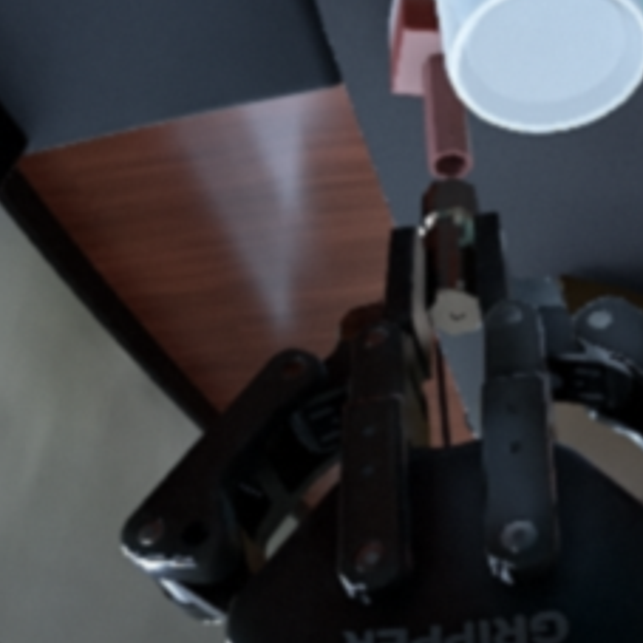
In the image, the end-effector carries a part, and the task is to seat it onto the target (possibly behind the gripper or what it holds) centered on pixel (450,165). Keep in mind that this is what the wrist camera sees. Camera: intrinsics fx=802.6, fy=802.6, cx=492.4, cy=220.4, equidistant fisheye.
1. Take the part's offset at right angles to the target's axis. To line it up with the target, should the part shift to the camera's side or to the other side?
the camera's side
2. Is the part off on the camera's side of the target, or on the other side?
the other side
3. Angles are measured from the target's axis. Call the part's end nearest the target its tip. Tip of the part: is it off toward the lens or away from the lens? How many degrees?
Away from the lens, 15°
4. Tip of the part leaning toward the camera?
No
